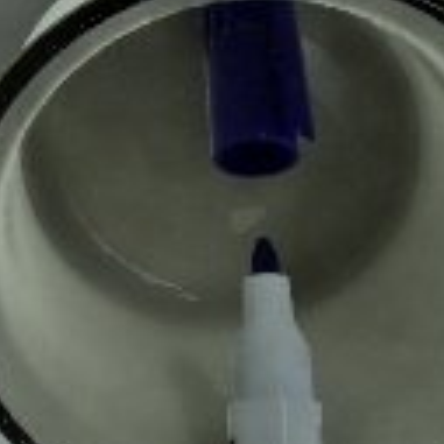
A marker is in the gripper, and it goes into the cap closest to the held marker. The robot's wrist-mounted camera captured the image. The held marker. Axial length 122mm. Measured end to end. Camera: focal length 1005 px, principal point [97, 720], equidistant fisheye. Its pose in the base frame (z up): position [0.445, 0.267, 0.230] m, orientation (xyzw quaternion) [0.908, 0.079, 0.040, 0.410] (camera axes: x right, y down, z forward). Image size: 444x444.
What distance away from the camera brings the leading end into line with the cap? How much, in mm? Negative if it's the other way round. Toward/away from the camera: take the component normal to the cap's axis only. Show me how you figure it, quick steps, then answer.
Leading end at [263, 237], cap at [256, 158]
Gap along the axis ≈ 19.7 mm
Pushed straight in, it lands at [254, 136]
Its miss has a component of 21.7 px closer to the camera
Scale that way ≈ 2.79 px/mm
Offset = 21.7 / 2.79 = 7.8 mm
=> +7.8
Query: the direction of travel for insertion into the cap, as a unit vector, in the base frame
[-0.14, 0.67, -0.73]
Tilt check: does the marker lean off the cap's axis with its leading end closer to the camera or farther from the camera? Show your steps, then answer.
If it were straight, the marker would be seen about 65° from end-on
It's seen about 71° from end-on
Its rear end leans 71 - 65 = 6° farther from the camera, so its leading end points closer to the camera
=> Closer
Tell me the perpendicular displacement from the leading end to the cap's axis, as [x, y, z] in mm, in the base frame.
[2.4, -5.2, -5.3]
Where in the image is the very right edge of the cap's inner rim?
[293, 156]
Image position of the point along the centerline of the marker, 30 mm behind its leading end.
[274, 414]
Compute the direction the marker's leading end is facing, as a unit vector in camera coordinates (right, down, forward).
[-0.04, -0.99, -0.15]
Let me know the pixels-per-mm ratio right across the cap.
5.7
